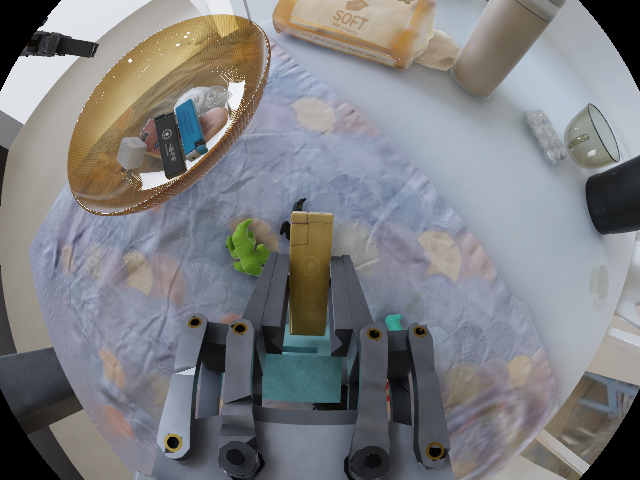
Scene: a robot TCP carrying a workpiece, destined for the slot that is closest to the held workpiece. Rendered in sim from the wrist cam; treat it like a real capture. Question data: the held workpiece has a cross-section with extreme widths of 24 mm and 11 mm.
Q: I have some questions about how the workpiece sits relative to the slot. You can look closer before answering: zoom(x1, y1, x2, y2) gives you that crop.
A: zoom(230, 170, 450, 390)
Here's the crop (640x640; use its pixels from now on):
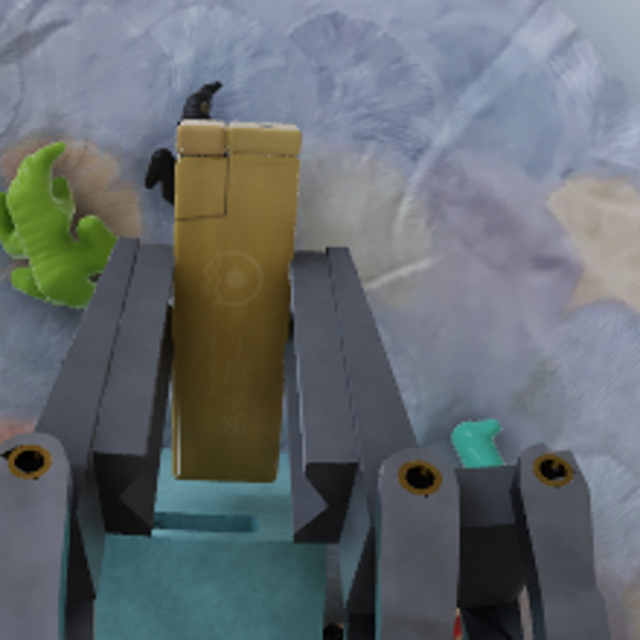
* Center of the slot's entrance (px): x=200, y=522
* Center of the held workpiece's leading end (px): x=224, y=471
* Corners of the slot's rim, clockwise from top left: x=146, y=511, x=259, y=516, x=258, y=533, x=136, y=527
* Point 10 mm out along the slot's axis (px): x=200, y=478
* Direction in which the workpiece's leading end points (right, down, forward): [-0.05, 0.97, 0.23]
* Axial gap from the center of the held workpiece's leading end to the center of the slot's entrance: 8.0 mm
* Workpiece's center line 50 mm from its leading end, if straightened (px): x=229, y=258
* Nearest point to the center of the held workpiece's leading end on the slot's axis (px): x=200, y=487
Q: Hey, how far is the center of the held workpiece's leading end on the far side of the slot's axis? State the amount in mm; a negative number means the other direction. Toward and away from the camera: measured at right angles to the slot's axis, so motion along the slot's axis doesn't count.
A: 15.0
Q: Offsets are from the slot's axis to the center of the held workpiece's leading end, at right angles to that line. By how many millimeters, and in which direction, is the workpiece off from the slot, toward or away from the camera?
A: 15.0 mm away from the camera
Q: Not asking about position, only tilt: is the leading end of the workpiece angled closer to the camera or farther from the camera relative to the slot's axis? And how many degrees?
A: Farther, 21.0°
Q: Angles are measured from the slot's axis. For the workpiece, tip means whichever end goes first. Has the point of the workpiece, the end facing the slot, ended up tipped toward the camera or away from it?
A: Away from it
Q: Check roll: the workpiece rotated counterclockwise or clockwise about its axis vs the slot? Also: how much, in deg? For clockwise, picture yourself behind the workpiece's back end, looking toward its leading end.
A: Counterclockwise, 3.7°
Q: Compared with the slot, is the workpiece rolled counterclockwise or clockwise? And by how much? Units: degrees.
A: Counterclockwise, 3.7°
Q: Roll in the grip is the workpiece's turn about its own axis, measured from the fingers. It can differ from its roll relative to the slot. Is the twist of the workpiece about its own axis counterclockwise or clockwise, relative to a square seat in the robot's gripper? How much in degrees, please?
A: Counterclockwise, 1.0°
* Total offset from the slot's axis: 16.0 mm
